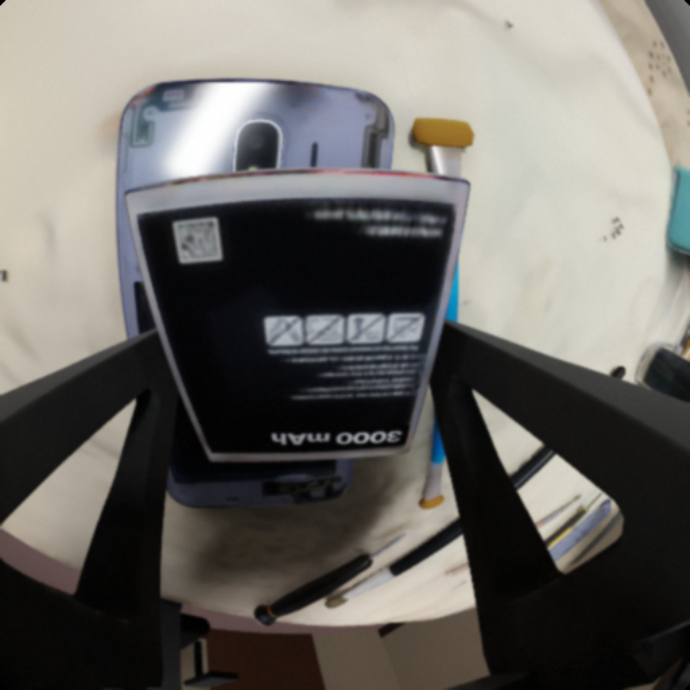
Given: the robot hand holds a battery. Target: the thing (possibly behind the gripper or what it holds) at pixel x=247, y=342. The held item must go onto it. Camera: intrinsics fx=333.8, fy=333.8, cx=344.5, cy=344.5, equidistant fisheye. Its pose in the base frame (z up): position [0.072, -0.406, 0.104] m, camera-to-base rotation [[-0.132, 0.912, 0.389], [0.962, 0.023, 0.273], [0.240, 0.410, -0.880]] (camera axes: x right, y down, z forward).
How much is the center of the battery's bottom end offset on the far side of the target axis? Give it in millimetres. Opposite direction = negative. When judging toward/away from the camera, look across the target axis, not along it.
-8
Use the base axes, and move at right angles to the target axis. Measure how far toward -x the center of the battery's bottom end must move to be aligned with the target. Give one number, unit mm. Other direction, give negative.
-10
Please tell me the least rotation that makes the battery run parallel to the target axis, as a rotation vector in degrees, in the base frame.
[-6, -13, 0]
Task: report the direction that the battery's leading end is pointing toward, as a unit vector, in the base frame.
[-0.23, 0.10, -0.97]
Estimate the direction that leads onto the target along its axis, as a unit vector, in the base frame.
[0.00, 0.00, -1.00]
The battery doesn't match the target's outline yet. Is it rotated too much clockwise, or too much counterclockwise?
It's rotated too much counterclockwise.
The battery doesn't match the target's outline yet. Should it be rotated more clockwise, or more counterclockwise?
It should be rotated more clockwise.
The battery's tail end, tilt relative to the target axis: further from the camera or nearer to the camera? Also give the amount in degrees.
Further, 12°
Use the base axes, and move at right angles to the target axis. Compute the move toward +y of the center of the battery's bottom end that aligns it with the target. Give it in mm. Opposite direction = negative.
-13
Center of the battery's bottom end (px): [301, 346]
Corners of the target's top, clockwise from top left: [122, 85], [399, 95], [349, 498], [172, 508]
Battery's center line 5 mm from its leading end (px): [301, 360]
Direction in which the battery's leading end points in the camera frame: [-0.10, -0.60, 0.79]
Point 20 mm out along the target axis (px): [246, 374]
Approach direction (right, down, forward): [-0.24, -0.41, 0.88]
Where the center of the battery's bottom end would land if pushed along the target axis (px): [291, 313]
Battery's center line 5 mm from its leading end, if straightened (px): [303, 356]
